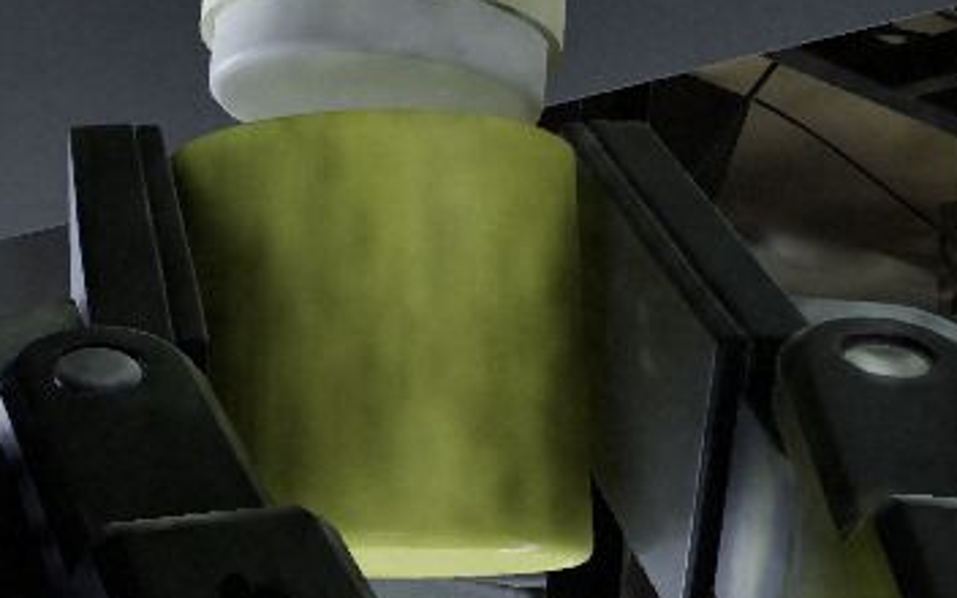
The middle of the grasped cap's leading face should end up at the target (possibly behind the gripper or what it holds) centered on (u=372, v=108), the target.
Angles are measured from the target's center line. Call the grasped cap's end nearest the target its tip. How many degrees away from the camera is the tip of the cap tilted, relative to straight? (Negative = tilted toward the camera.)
-3°
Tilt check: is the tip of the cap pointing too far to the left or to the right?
left
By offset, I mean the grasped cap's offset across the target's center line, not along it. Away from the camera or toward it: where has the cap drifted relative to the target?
Away from it
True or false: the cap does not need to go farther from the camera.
True
